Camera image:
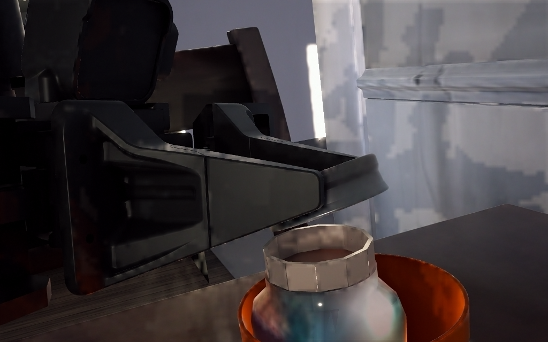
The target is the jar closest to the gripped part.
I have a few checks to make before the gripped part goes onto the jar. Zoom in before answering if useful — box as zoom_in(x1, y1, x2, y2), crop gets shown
zoom_in(210, 82, 470, 342)
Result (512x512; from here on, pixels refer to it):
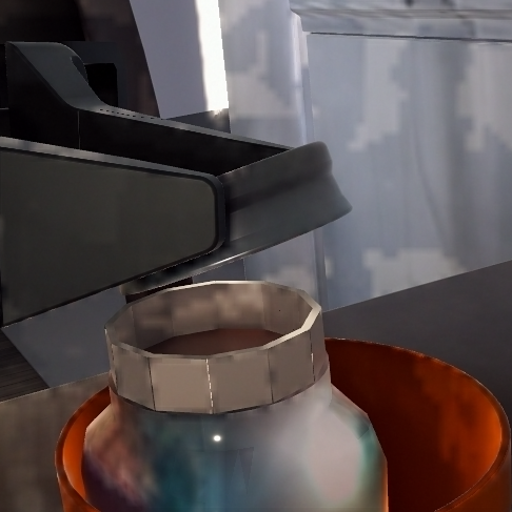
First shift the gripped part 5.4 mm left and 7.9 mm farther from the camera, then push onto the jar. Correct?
No. That move goes the wrong way. Tilt the gripped part's upper end 14° right and 14° closer to the camera, pivoting on its bottom. Move the gripped part 5.4 mm left and 7.9 mm closer to the camera. Then slide it straight on.
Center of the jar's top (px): (211, 315)
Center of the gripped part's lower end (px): (236, 252)
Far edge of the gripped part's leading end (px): (240, 244)
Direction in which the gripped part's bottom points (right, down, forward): [0.35, 0.93, -0.05]
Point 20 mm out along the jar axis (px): (197, 200)
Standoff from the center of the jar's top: 8.1 mm
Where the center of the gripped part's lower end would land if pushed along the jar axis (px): (241, 296)
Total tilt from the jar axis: 20°
